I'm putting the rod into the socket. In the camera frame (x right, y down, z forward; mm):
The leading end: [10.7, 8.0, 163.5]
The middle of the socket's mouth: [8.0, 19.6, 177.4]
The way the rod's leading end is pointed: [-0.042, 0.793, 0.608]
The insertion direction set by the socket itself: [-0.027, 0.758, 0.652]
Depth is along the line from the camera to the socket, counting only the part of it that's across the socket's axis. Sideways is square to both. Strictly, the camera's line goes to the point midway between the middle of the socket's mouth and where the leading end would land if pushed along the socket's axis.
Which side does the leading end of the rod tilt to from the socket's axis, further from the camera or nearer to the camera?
nearer
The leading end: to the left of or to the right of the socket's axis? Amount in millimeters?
right, 2.6 mm
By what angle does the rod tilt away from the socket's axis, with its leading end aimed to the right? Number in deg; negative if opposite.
-0.5
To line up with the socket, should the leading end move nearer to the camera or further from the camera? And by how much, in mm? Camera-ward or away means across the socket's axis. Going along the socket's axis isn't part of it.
further, 2.7 mm
